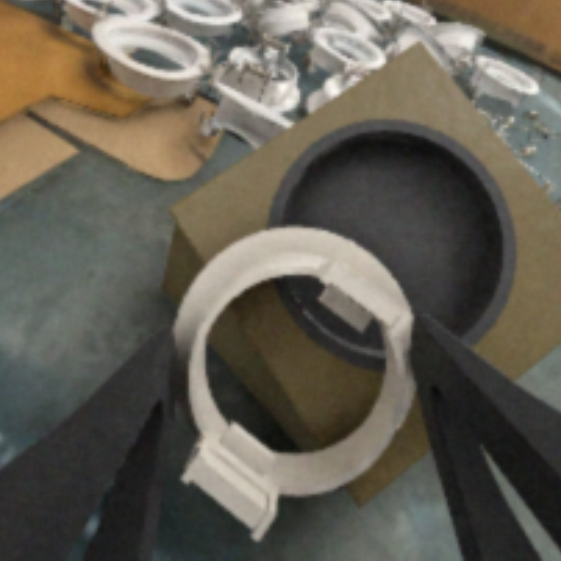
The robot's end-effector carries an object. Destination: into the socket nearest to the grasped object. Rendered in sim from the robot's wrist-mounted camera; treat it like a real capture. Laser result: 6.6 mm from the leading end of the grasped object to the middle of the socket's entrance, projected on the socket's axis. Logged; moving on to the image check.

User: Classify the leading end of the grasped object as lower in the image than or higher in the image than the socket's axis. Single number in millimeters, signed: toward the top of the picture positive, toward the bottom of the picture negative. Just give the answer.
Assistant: -28
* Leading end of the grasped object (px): [294, 351]
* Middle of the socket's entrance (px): [391, 238]
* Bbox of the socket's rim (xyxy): [280, 131, 503, 358]
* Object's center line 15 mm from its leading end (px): [296, 372]
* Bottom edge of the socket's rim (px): [397, 358]
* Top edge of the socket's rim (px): [386, 130]
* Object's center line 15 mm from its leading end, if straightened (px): [297, 366]
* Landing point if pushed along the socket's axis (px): [293, 345]
